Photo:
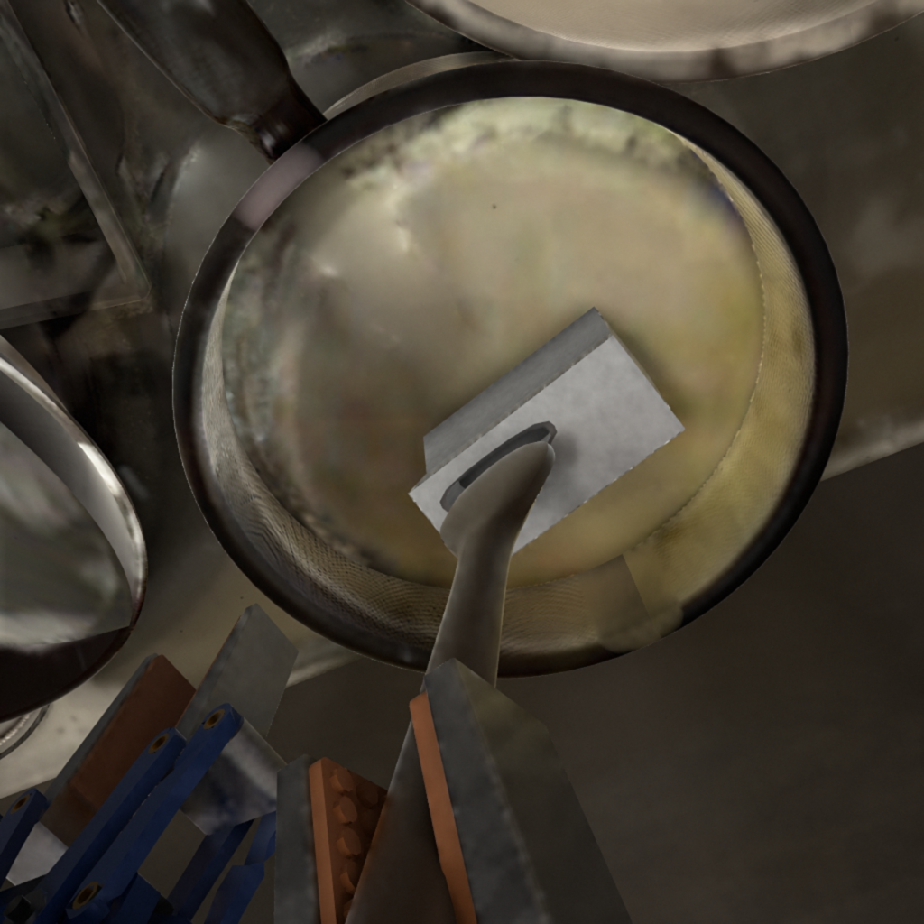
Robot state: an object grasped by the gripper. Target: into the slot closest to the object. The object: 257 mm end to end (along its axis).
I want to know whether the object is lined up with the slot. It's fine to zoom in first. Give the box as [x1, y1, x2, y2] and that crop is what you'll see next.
[350, 350, 690, 690]
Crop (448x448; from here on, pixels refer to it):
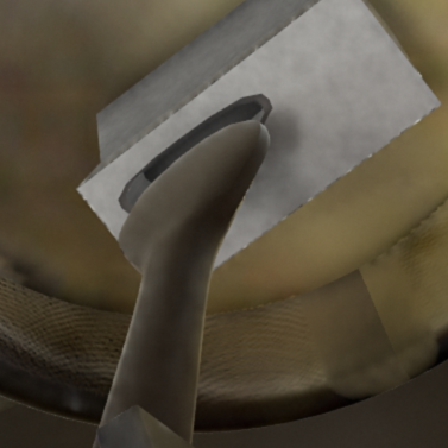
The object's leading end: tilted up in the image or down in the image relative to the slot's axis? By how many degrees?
3° up
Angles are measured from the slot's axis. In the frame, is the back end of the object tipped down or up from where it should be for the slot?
down
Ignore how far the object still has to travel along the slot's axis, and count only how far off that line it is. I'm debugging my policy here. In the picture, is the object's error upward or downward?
Upward
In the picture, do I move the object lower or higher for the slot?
Move it lower in the picture.
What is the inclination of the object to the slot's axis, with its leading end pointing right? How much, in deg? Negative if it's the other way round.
-2
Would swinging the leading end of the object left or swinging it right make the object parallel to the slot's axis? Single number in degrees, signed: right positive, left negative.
2
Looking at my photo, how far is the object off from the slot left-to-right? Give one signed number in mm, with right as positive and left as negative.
+2.0 mm
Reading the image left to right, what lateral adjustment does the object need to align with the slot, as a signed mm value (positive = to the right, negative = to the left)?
-2.0 mm
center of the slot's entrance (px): (193, 154)
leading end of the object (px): (200, 152)
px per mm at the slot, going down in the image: 4.1
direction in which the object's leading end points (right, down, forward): [0.10, -0.24, 0.97]
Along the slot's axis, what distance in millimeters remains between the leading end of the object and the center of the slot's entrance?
Hard to tell from nearly end-on: about 0 to 16 mm. A side view would settle it.
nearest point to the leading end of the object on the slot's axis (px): (192, 158)
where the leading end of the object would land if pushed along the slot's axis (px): (202, 149)
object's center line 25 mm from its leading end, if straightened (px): (189, 174)
